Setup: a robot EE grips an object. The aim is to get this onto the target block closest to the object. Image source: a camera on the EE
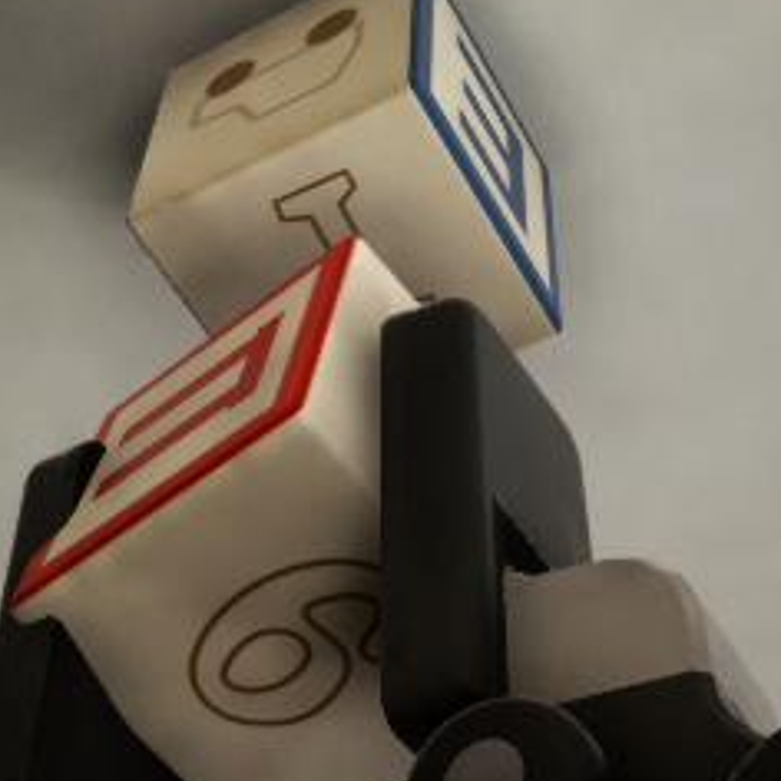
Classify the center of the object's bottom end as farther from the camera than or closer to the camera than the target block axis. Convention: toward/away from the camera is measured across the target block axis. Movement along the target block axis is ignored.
Farther

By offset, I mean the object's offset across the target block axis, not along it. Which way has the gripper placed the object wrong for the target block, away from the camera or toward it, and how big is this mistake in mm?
Away from the camera, 8.8 mm.
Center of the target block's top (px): (345, 280)
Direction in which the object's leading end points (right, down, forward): [0.18, -0.47, 0.86]
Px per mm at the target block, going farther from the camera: 9.1

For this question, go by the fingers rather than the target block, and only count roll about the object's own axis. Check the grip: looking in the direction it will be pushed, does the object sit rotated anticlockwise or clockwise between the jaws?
It sits rotated anticlockwise between the jaws.

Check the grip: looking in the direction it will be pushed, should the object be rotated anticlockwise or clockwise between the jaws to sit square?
It should be rotated clockwise between the jaws.
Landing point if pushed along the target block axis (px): (343, 358)
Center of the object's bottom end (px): (335, 445)

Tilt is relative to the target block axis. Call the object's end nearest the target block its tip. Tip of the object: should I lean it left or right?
Left.

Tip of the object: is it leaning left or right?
Right.

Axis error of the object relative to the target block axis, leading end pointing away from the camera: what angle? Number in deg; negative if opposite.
+8
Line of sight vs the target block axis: 34°

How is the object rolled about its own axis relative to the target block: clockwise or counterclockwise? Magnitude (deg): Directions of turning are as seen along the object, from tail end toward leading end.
12° counterclockwise

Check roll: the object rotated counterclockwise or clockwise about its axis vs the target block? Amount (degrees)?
12° counterclockwise

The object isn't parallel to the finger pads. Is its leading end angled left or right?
Left
